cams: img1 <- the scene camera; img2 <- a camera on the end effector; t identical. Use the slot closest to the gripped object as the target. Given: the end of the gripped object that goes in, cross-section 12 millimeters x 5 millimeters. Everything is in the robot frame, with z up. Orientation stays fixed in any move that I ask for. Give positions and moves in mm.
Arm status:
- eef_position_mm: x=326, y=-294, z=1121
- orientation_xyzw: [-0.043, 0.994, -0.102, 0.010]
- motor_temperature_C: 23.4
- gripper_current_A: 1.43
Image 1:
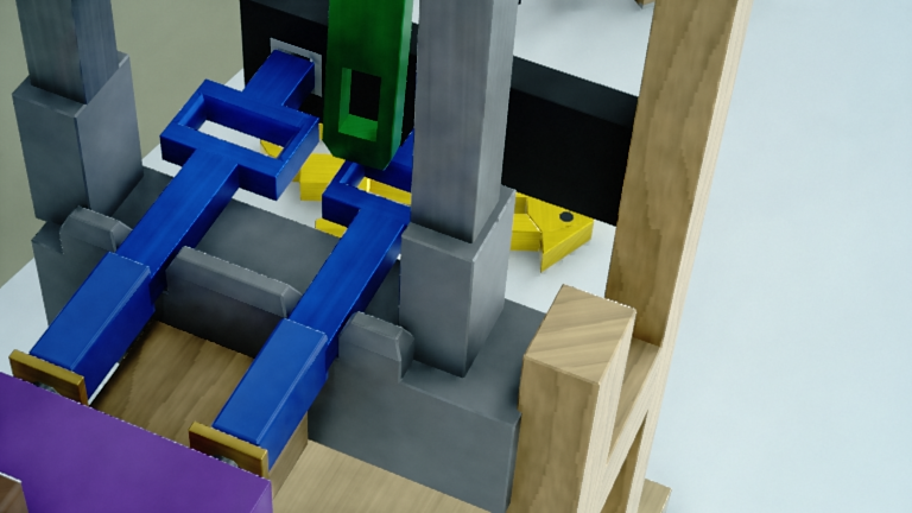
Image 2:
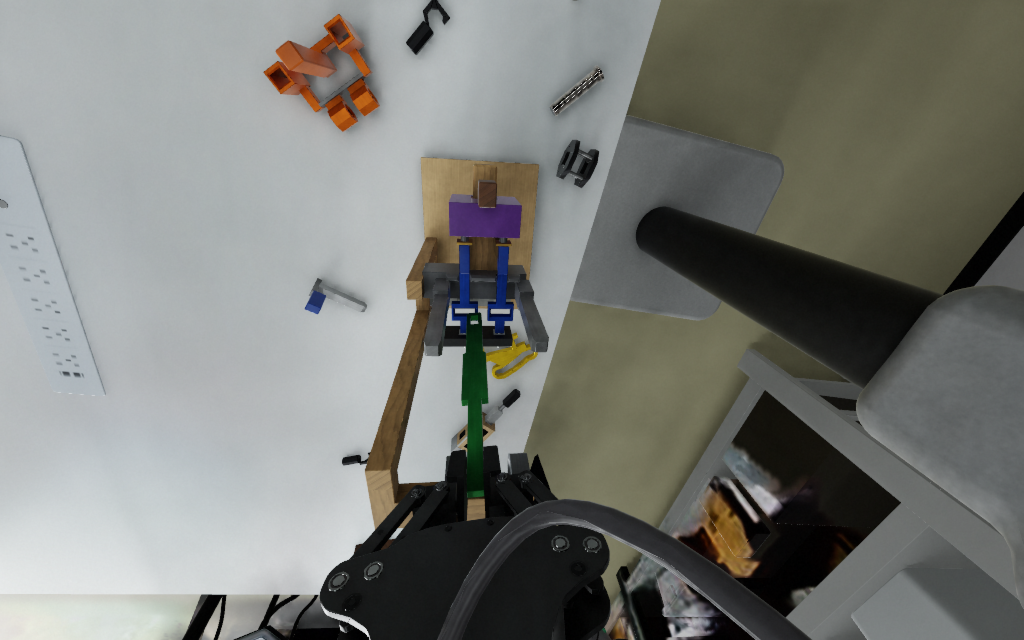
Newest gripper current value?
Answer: 1.43 A
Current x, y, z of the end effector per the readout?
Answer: x=326, y=-294, z=1121
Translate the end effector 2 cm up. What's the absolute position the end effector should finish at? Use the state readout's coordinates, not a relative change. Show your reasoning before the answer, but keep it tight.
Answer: Now at x=326, y=-294, z=1121
Move by x=0, y=0, z=20
x: 326 + 0 = 326
y: -294 + 0 = -294
z: 1121 + 20 = 1141
Answer: x=326, y=-294, z=1141
